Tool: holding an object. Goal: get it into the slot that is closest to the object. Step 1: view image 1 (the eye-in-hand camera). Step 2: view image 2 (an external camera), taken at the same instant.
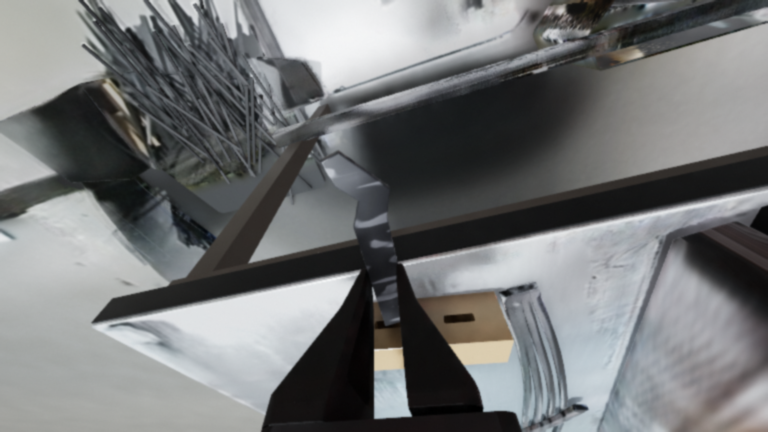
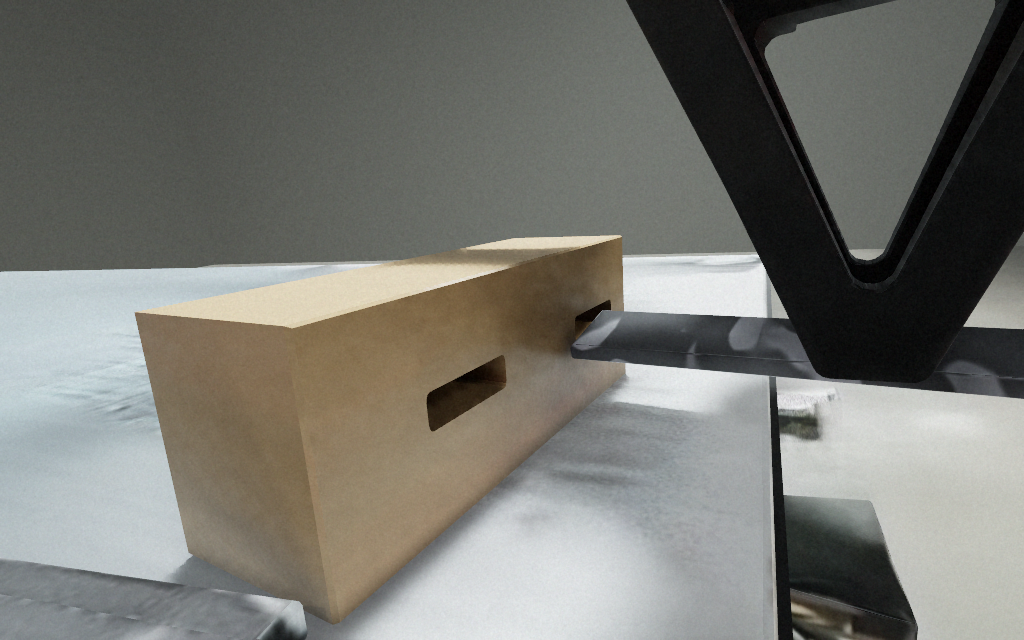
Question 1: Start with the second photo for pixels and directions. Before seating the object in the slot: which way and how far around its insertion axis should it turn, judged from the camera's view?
clockwise 11°
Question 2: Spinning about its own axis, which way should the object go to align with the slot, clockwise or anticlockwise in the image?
It should go clockwise.
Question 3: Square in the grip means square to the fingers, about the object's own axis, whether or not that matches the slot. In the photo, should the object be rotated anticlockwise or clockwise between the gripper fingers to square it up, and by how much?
It should be rotated 11° clockwise between the fingers.
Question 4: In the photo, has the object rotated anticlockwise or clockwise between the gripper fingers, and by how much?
It has rotated 11° anticlockwise between the fingers.
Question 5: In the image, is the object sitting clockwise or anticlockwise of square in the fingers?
anticlockwise
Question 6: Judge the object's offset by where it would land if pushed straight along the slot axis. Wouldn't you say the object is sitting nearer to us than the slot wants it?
Yes
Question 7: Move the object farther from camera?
Yes
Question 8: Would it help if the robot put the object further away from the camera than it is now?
Yes
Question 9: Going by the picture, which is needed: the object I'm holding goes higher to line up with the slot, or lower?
higher
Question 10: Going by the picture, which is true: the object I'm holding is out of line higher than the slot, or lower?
lower
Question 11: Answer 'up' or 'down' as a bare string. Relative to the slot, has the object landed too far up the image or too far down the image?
down
